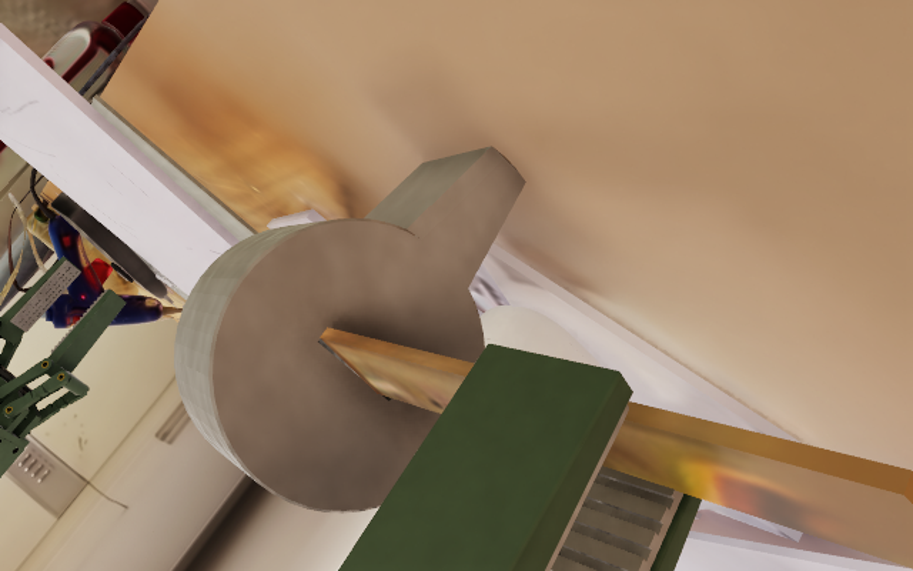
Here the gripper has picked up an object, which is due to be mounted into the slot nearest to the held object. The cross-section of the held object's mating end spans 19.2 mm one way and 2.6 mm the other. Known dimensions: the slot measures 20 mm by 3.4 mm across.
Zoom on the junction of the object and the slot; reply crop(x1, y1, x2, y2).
crop(180, 210, 480, 510)
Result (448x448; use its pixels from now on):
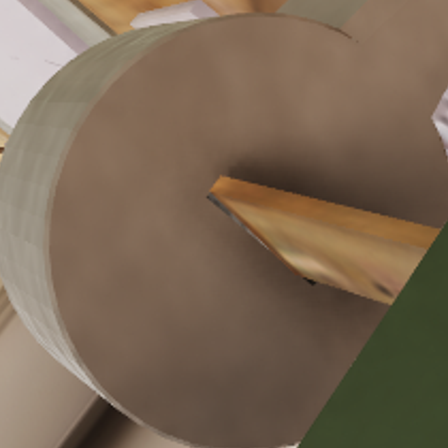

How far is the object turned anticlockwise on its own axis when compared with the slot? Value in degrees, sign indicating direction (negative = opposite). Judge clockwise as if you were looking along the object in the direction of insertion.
-1

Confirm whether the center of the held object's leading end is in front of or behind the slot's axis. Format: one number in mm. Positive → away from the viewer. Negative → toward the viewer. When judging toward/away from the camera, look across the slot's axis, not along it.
-3.8

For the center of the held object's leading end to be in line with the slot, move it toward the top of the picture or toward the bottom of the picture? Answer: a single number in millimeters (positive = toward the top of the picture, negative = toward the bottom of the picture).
-0.5

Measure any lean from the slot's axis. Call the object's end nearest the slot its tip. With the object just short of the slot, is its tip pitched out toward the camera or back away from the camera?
Out toward the camera

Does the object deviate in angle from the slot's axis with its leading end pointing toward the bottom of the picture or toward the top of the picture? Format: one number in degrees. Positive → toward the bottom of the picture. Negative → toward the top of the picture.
-1

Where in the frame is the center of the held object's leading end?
(256,225)

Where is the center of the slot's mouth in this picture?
(268,233)

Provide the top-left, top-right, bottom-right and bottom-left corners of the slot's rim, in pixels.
(222,177), (327,266), (313,286), (206,197)

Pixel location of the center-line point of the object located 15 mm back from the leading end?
(334,247)

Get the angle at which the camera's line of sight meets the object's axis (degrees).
41

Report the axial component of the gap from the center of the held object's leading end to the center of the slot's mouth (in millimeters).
4.5

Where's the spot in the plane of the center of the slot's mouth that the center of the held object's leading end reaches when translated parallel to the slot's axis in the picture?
(244,222)

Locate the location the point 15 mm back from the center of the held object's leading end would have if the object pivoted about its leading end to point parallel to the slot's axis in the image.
(302,237)

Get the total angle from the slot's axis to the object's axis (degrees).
19
